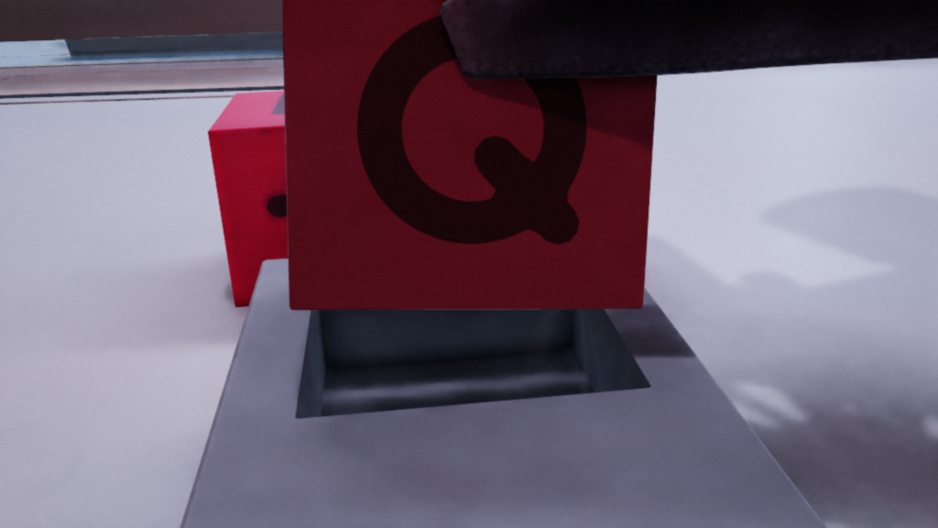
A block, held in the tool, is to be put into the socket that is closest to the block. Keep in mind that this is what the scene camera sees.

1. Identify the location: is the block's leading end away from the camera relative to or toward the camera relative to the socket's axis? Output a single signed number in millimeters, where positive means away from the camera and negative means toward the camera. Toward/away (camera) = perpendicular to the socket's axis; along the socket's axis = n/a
0.7
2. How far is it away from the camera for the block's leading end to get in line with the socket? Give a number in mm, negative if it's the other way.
-0.7
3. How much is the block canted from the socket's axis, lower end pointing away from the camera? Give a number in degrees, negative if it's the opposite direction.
-10
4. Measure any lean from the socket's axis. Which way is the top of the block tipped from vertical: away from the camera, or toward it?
away
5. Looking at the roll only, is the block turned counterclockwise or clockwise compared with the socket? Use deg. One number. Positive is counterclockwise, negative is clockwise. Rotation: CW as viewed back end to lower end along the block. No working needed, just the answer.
-1
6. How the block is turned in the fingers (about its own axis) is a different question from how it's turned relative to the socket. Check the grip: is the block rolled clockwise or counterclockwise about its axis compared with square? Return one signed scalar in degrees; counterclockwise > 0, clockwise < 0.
-8
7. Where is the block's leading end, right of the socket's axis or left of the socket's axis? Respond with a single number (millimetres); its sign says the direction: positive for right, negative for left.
0.0
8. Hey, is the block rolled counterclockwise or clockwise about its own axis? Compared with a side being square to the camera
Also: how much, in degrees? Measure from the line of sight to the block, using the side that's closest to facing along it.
Counterclockwise, 4°
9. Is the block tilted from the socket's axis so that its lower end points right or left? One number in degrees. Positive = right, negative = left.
-3
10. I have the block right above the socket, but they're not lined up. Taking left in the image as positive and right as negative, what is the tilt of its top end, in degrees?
-3°
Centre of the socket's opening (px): (459, 325)
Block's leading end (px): (456, 272)
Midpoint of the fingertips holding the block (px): (435, 56)
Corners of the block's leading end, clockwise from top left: (319, 245), (573, 245), (644, 309), (288, 311)
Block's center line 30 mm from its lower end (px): (459, 88)
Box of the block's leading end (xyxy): [288, 245, 644, 311]
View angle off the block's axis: 78°
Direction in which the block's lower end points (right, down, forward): [-0.02, 0.98, 0.20]
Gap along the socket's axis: 9.3 mm
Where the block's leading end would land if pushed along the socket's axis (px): (459, 323)
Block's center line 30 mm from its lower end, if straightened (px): (449, 91)
